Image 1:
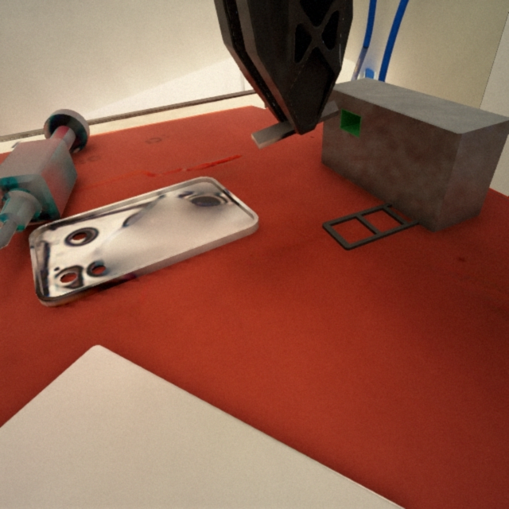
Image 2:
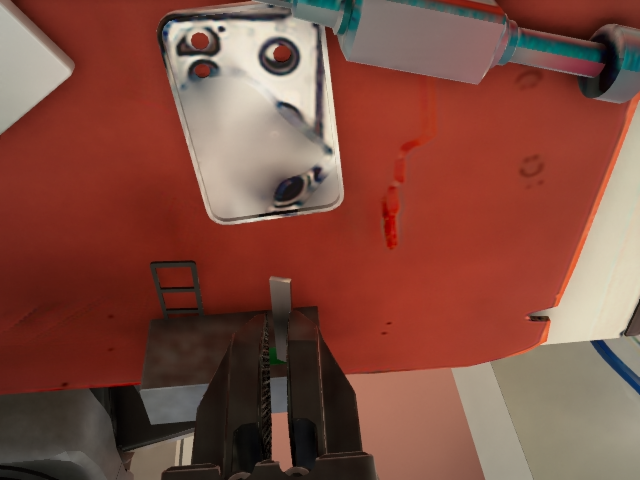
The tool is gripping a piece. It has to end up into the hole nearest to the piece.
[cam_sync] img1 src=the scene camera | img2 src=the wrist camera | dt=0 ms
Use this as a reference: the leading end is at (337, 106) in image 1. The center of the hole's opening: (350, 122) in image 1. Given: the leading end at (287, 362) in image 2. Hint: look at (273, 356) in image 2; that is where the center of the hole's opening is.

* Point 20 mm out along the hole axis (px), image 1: (298, 135)
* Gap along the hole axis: 2.5 mm
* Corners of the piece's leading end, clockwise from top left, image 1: (334, 100), (342, 107), (341, 112), (333, 105)
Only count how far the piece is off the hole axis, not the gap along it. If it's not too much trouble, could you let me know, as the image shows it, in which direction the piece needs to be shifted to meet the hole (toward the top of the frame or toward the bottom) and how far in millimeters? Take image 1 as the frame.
Toward the bottom of the frame, 5.9 mm
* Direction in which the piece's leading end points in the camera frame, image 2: [0.02, 0.85, 0.52]
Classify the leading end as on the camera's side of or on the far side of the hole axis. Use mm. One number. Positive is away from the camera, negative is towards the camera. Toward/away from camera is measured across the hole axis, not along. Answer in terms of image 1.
2.0
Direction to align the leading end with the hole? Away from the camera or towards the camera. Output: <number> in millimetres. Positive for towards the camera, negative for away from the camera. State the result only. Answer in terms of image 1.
2.0
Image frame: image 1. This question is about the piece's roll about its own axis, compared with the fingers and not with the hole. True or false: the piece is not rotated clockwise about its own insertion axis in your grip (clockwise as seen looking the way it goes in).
False
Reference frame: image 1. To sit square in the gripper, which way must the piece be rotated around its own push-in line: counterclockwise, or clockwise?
It must be rotated counterclockwise, by 15 degrees.
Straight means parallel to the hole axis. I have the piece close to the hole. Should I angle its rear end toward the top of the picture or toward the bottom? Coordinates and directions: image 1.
Top
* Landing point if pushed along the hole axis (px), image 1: (344, 105)
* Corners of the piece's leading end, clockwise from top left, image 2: (280, 359), (295, 360), (293, 365), (279, 363)
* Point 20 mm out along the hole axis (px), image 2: (269, 313)
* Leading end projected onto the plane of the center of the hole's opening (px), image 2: (287, 367)
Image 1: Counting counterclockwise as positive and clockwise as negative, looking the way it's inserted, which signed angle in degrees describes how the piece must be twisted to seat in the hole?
16°
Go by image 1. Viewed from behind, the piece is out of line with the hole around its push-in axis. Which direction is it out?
Clockwise
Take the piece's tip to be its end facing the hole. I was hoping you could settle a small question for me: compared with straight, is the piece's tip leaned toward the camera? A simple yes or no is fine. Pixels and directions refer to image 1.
Yes
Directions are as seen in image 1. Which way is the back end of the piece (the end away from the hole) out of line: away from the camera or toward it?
Away from the camera
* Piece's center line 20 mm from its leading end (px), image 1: (285, 128)
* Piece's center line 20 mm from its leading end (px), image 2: (283, 310)
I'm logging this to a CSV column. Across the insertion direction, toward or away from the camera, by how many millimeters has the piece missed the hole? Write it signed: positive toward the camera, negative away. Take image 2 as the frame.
4.8
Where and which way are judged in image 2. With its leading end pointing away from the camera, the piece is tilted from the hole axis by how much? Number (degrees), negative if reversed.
-9
